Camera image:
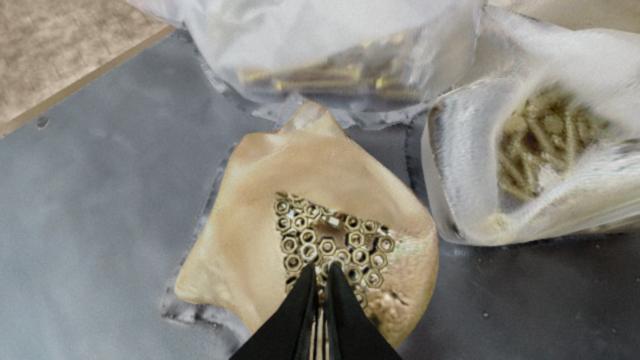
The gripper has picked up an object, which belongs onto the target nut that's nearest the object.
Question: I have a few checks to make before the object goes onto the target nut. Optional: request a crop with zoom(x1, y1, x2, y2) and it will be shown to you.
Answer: zoom(270, 250, 370, 350)
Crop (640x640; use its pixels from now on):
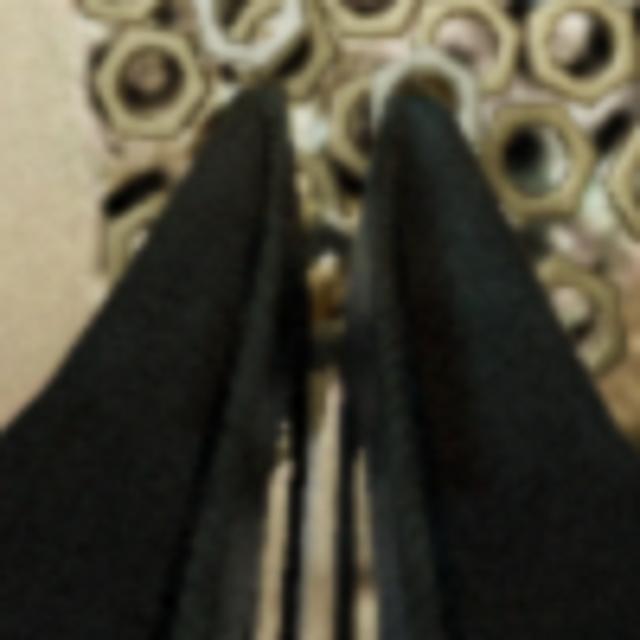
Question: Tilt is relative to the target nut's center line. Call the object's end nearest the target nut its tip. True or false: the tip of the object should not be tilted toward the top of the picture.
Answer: True
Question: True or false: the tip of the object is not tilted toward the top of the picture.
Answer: False
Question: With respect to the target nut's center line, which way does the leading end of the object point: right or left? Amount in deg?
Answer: Can't tell exactly from this view: probably between 8° left and 21° right. I'd look again from closer, or from another side.
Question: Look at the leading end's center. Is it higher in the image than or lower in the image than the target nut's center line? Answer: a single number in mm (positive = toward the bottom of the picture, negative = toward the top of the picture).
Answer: 4
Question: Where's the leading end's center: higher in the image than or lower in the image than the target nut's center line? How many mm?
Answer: 4 mm lower
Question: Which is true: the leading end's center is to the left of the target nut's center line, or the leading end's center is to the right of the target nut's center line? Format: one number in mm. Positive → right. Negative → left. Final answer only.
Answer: 3
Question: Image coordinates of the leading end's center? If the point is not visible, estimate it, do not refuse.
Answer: (322, 279)
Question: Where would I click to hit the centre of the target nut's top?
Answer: (289, 207)
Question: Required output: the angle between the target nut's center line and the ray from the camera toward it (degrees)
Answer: 3
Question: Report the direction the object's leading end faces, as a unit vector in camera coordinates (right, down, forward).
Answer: [0.01, 0.19, 0.98]
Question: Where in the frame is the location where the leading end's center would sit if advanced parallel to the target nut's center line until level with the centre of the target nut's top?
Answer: (325, 266)
